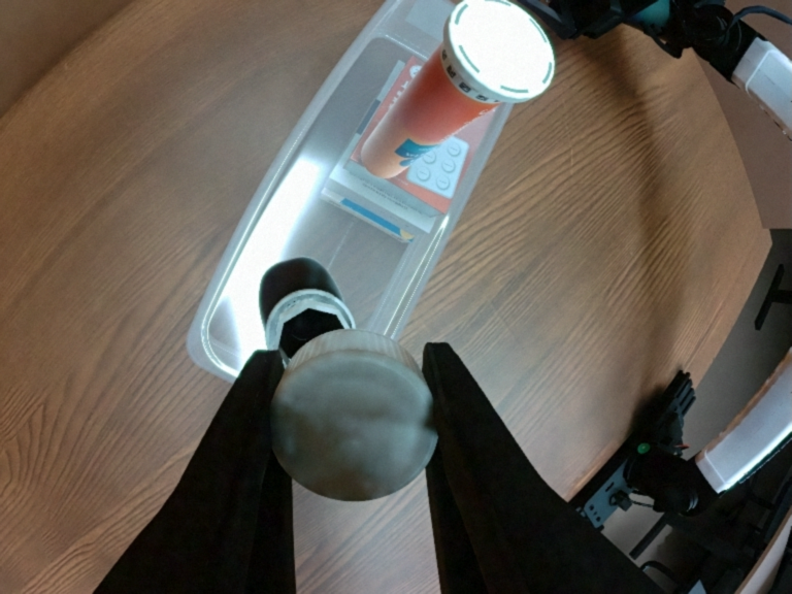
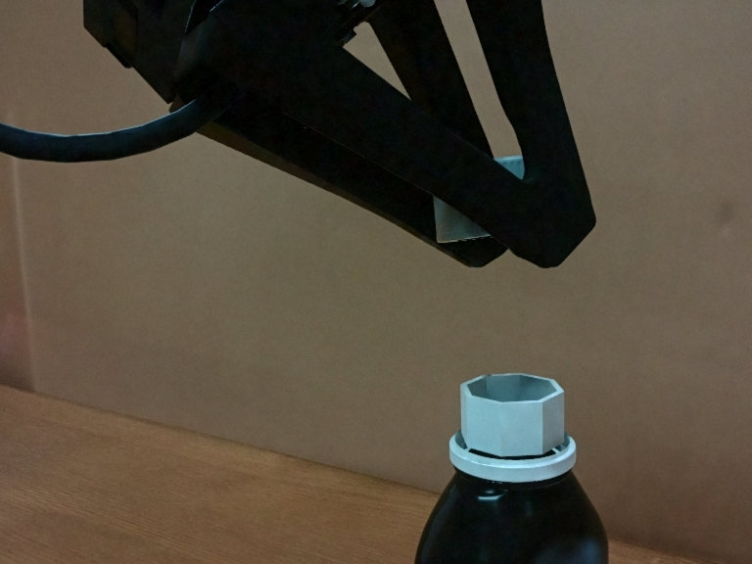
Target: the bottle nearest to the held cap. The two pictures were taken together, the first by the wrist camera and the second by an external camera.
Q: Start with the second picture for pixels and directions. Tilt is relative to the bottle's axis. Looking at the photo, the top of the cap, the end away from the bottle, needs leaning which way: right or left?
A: right

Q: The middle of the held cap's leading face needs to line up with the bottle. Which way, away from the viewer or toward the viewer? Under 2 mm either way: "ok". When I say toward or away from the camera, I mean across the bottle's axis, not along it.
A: Away

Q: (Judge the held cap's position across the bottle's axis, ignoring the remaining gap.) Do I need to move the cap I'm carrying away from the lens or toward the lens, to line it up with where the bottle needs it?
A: I need to move it away from the lens.

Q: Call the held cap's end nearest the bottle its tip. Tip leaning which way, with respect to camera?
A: Toward the camera.

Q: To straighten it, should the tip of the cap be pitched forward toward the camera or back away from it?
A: The tip should be pitched back away from the camera.

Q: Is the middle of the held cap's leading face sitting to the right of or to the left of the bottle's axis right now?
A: Left

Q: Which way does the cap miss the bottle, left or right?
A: left

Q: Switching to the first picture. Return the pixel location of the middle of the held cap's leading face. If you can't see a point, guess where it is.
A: (353,400)

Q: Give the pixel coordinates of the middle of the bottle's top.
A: (314,344)

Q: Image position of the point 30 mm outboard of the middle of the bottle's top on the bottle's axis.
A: (324,374)

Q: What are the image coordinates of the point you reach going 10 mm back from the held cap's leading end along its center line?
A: (353,421)

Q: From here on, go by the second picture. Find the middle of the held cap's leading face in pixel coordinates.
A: (504,235)

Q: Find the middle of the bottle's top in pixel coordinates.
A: (511,387)

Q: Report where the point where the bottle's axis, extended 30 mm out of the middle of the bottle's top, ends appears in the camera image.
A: (509,262)

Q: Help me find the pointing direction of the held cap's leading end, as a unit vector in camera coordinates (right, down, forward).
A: [0.12, 0.99, 0.02]

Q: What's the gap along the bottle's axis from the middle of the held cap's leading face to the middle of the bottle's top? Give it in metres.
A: 0.037 m

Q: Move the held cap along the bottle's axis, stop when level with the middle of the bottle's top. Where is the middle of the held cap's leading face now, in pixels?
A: (506,395)

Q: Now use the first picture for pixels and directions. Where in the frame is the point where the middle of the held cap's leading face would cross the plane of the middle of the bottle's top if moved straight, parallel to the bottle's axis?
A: (331,356)

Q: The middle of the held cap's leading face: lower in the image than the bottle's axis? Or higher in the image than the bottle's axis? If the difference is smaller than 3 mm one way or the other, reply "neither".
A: Lower

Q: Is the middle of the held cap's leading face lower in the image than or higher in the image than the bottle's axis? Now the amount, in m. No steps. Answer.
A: 0.004 m lower
